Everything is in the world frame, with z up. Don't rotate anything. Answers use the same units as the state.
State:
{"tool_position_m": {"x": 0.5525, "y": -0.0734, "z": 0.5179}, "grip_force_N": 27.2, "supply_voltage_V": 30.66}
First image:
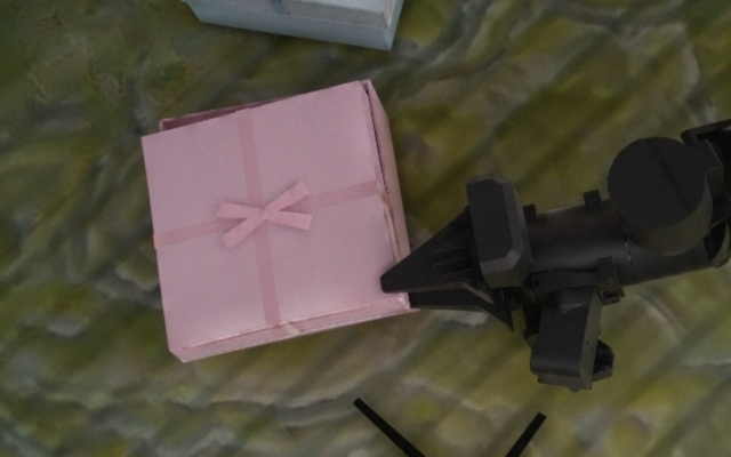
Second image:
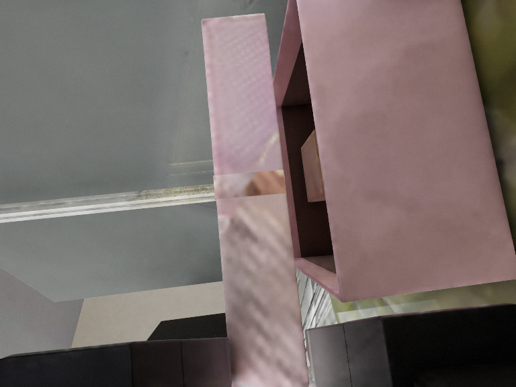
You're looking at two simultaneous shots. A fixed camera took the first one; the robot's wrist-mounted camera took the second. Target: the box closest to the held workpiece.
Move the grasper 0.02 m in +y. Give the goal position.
{"x": 0.5525, "y": -0.0534, "z": 0.5179}
